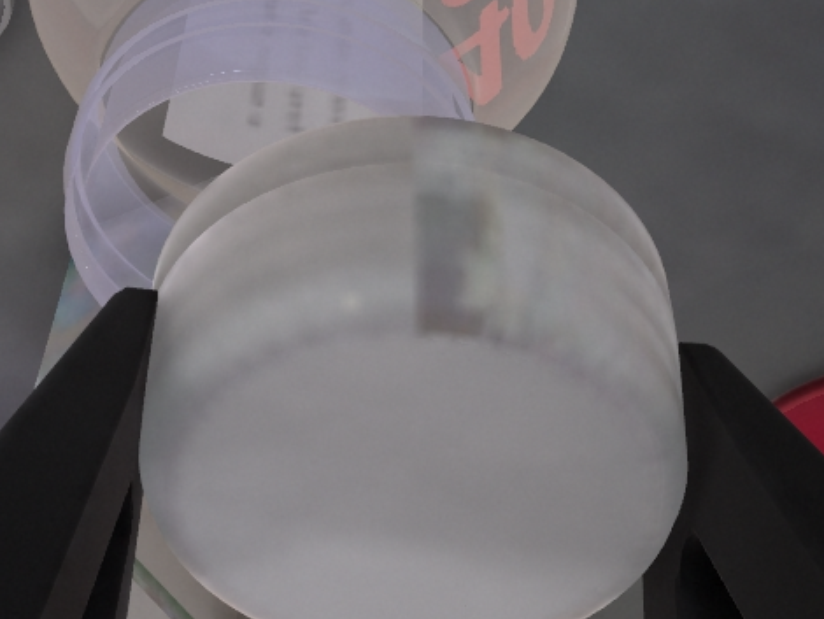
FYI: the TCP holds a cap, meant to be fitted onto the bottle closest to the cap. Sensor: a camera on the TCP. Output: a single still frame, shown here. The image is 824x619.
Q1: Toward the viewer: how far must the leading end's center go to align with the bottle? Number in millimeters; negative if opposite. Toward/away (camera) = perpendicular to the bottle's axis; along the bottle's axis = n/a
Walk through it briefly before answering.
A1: Leading end at (406, 312), bottle at (267, 241)
Gap along the axis ≈ 5.3 mm
Pushed straight on, it lands at (407, 269)
Its miss has a component of 18.2 px away from the viewer
Scale that way ≈ 8.94 px/mm
Offset = 18.2 / 8.94 = 2.0 mm
So: 2.0

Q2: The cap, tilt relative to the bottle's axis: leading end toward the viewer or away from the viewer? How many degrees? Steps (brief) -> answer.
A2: If it were straight, the cap would be seen about 43° from end-on
It's seen about 43° from end-on
Its back end leans 43 - 43 = 0°
So: 0°
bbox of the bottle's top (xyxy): [64, 71, 474, 386]
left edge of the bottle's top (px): (62, 226)
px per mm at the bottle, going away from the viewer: 9.0
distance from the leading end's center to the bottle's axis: 12.1 mm
